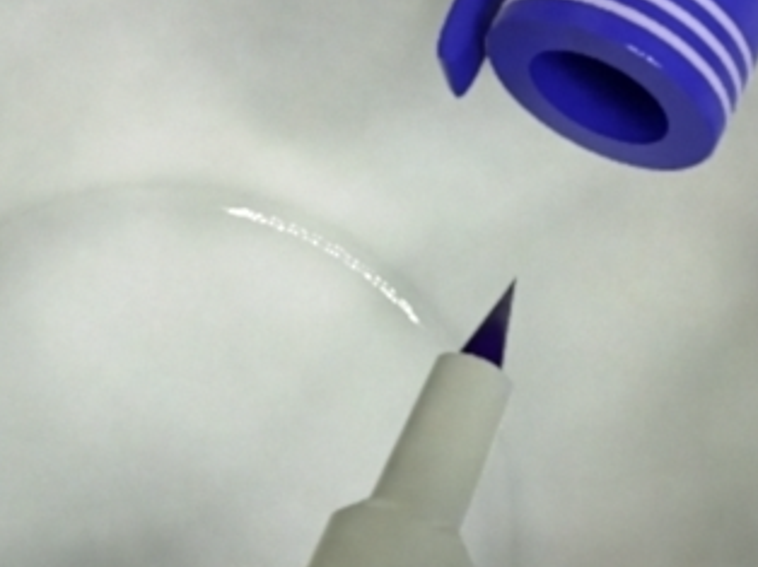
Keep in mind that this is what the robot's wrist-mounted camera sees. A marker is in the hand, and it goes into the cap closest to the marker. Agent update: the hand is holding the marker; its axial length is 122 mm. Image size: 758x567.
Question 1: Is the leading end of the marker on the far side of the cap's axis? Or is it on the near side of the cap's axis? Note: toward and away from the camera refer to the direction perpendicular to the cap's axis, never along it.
Near side
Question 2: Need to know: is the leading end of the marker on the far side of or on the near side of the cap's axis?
Near side
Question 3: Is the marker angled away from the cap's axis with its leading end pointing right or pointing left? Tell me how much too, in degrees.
Left, 4°
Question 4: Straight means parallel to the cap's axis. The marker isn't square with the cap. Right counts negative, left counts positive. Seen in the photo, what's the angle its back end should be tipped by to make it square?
4°
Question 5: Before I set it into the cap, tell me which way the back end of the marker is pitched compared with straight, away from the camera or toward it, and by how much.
Toward the camera by 5°
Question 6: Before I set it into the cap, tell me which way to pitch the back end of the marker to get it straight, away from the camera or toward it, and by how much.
Away from the camera by 5°
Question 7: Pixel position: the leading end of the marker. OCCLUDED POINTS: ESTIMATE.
(516, 276)
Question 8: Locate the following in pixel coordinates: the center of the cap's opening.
(598, 97)
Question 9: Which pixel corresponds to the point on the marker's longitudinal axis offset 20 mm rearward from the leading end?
(408, 533)
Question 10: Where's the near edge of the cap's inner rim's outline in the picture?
(614, 66)
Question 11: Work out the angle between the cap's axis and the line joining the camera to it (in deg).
64°
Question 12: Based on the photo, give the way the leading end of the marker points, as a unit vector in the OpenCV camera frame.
[0.31, -0.83, 0.47]
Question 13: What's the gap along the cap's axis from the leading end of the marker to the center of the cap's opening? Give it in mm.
16 mm
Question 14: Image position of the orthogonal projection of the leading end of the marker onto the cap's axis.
(502, 278)
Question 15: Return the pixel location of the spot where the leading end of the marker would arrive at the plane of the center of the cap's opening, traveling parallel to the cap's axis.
(612, 93)
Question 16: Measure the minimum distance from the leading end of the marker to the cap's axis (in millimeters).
2 mm
